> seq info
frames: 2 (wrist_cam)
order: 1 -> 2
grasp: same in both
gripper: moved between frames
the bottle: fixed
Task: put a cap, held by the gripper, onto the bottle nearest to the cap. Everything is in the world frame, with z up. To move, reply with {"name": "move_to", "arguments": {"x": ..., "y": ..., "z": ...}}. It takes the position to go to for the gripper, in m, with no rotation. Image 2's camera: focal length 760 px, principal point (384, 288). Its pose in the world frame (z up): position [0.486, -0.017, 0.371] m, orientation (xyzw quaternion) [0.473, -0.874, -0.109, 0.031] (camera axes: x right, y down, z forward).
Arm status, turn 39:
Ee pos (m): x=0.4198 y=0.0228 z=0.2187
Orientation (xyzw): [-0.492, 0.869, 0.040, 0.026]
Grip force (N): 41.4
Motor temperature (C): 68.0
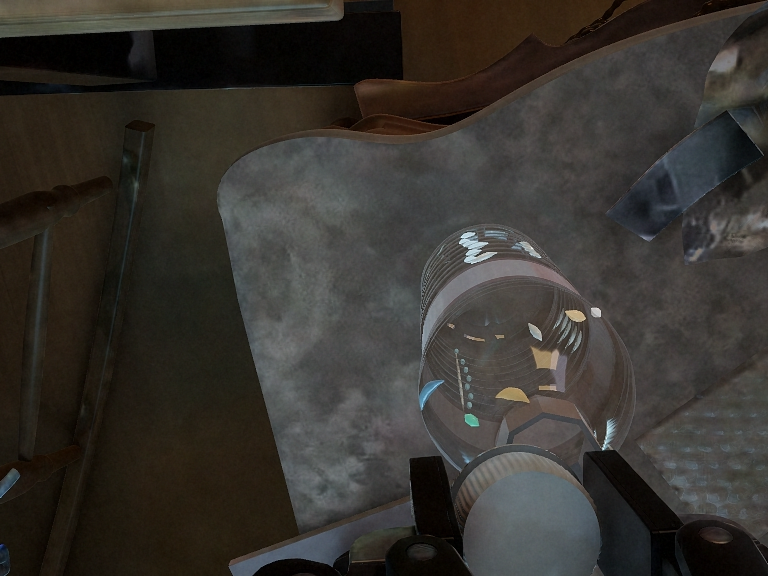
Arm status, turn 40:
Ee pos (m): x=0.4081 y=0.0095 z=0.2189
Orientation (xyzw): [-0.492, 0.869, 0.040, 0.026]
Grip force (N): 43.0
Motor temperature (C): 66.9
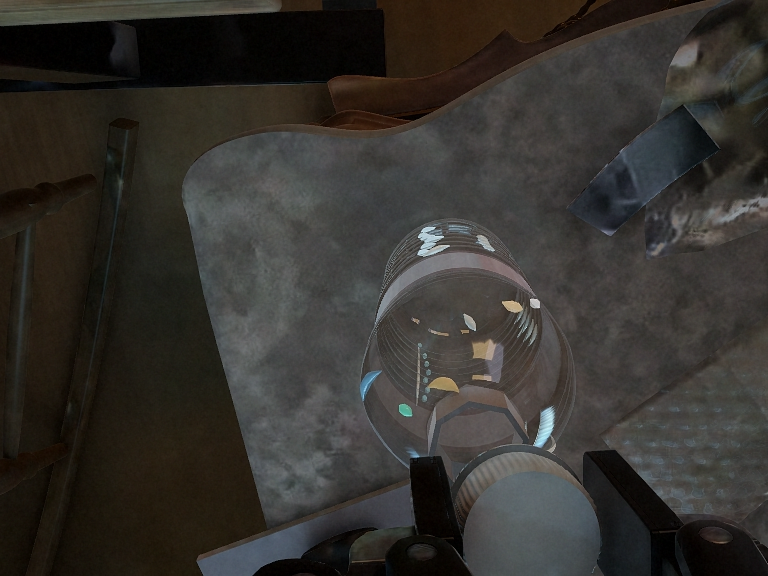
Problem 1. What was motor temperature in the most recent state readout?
66.9 C

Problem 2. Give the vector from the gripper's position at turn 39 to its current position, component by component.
x=-0.0117 y=-0.0133 z=0.0002
